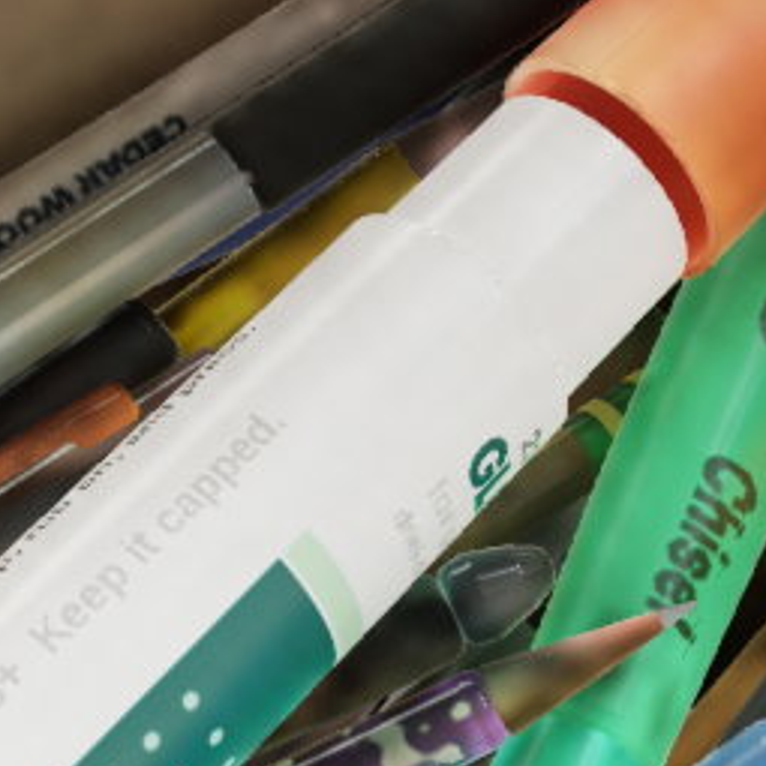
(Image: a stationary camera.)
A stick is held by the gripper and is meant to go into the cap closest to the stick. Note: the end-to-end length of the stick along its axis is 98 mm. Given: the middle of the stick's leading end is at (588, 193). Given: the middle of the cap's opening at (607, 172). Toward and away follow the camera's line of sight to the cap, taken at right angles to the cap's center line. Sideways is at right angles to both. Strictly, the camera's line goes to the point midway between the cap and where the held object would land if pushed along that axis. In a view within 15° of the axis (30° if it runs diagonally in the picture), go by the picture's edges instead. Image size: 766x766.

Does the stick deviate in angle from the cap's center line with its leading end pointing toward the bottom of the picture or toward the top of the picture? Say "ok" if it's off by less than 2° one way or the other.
ok
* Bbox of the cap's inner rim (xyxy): [510, 71, 708, 271]
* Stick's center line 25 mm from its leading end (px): (415, 367)
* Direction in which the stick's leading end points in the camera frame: [0.62, -0.64, 0.45]
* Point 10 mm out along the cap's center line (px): (539, 238)
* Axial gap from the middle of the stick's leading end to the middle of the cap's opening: 2.2 mm
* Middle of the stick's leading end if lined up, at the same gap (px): (592, 187)
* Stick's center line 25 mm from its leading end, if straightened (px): (411, 364)
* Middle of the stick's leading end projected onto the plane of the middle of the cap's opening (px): (603, 179)
